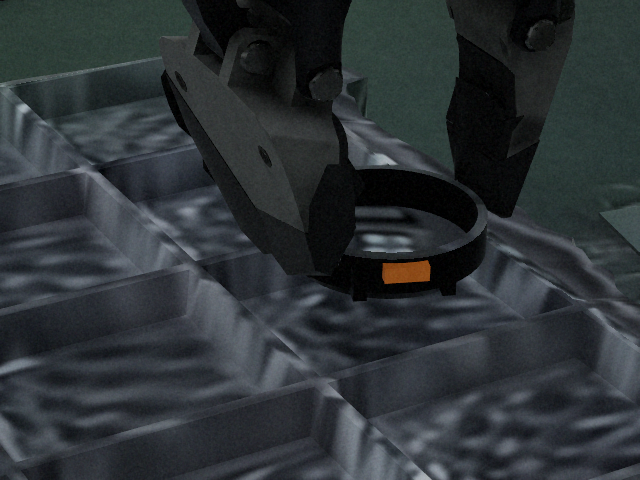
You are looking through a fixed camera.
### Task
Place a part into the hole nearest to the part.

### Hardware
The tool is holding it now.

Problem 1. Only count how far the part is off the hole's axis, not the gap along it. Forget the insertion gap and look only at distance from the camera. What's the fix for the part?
Move it toward the camera.
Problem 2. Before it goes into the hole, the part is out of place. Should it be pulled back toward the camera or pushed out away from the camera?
Pulled back
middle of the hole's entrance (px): [384, 285]
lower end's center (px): [382, 255]
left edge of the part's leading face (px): [287, 251]
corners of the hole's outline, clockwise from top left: [200, 266], [440, 207], [574, 305], [319, 377]
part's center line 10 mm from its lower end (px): [384, 216]
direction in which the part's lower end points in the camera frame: [-0.02, 0.89, 0.46]
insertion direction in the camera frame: [-0.02, 0.88, 0.47]
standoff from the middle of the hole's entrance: 4.2 mm
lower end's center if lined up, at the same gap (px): [385, 269]
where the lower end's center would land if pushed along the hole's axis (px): [382, 271]
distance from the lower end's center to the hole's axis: 6.7 mm
